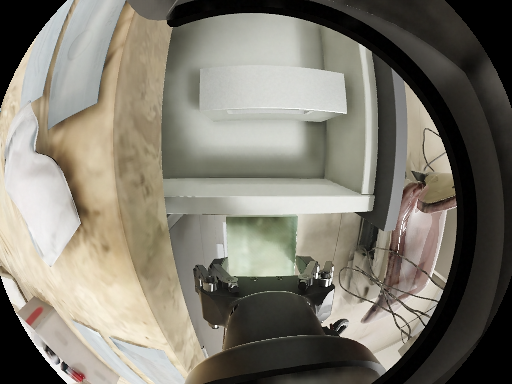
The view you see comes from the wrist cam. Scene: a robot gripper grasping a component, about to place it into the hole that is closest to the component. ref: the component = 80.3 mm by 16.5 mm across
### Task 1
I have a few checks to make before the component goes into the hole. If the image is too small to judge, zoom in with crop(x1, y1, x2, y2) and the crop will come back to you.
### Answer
crop(130, 70, 360, 300)
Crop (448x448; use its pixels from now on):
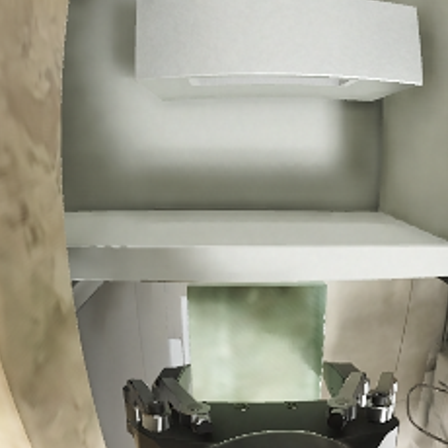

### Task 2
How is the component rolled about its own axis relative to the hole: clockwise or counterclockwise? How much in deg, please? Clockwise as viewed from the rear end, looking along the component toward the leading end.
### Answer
4° counterclockwise

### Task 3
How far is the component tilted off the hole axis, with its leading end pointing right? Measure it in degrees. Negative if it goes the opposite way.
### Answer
1

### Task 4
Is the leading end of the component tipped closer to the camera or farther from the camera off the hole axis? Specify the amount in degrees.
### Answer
7° farther

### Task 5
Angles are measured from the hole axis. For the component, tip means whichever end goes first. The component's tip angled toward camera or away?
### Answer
away

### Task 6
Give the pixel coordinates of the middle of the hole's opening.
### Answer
[273, 80]

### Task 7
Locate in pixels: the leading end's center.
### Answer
[257, 282]

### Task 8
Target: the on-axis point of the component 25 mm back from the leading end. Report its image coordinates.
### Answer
[256, 322]

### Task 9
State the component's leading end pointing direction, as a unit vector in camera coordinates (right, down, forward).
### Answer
[-0.01, -0.99, -0.11]

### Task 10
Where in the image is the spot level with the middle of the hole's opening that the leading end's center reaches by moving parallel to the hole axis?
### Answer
[253, 80]
